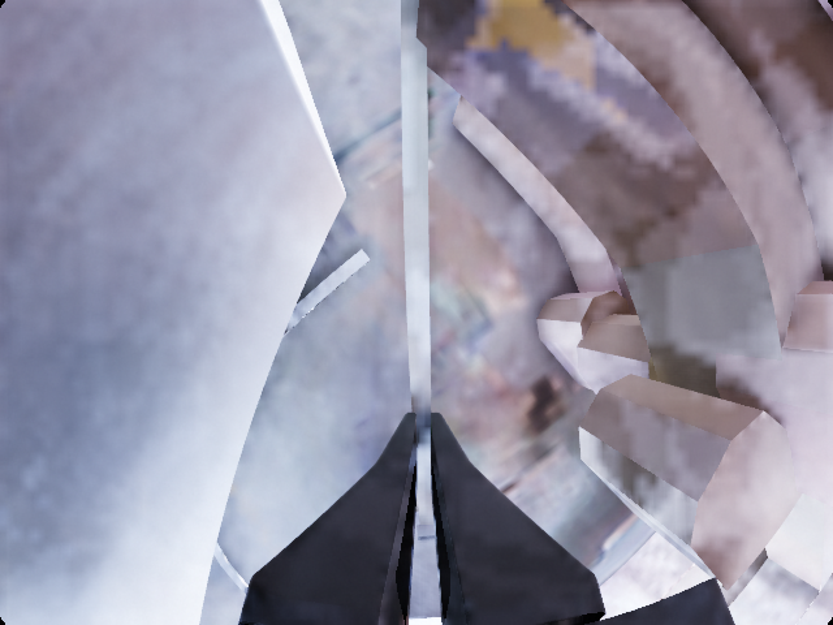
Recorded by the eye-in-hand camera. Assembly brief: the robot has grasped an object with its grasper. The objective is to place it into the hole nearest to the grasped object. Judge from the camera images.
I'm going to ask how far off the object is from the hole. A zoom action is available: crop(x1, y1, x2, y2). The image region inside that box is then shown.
crop(350, 440, 490, 580)
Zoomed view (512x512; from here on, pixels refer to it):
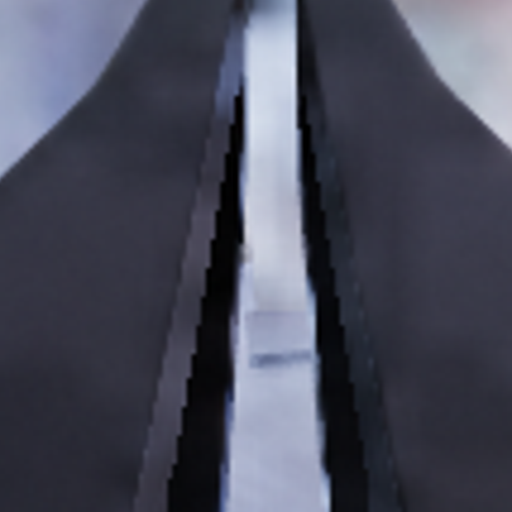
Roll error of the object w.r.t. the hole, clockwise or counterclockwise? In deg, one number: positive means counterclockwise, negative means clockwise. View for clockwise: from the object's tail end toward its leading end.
-5
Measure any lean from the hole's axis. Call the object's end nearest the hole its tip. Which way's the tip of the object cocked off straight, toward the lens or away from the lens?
Toward
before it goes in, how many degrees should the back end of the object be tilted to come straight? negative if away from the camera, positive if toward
+3°
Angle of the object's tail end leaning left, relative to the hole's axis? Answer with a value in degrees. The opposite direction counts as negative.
0
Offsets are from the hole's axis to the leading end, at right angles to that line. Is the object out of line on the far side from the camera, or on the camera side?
On the far side from the camera, 4.3 mm.
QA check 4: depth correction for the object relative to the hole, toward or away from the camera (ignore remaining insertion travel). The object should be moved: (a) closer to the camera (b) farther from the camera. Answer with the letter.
a
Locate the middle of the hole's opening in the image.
(299, 335)
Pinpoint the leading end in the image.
(282, 303)
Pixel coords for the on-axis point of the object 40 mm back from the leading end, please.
(278, 73)
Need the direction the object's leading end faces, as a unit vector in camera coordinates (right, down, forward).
[0.03, 0.92, 0.39]
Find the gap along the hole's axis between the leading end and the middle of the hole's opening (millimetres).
0.3 mm
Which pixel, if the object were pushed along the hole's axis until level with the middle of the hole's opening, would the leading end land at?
(282, 304)
